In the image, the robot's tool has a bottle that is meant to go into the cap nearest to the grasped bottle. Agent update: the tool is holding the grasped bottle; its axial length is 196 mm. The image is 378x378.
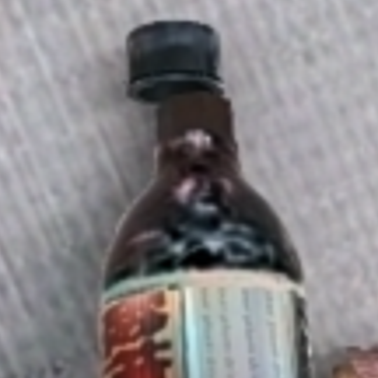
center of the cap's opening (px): [175, 93]
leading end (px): [195, 111]
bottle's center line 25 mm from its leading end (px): [198, 185]
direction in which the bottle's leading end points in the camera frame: [-0.04, -0.97, 0.22]
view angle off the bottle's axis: 62°
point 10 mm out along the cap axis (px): [176, 125]
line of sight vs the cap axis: 75°
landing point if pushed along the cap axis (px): [194, 93]
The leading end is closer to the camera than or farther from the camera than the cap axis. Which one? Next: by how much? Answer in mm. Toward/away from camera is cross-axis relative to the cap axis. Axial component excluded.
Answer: Hard to tell from this view: probably between 6 mm closer and 11 mm farther. A closer look or another angle would help.
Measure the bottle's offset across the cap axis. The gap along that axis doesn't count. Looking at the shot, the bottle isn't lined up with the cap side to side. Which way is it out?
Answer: Right
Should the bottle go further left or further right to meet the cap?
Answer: left
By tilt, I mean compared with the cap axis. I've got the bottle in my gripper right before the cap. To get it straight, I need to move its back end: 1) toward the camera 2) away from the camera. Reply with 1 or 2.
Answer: 2
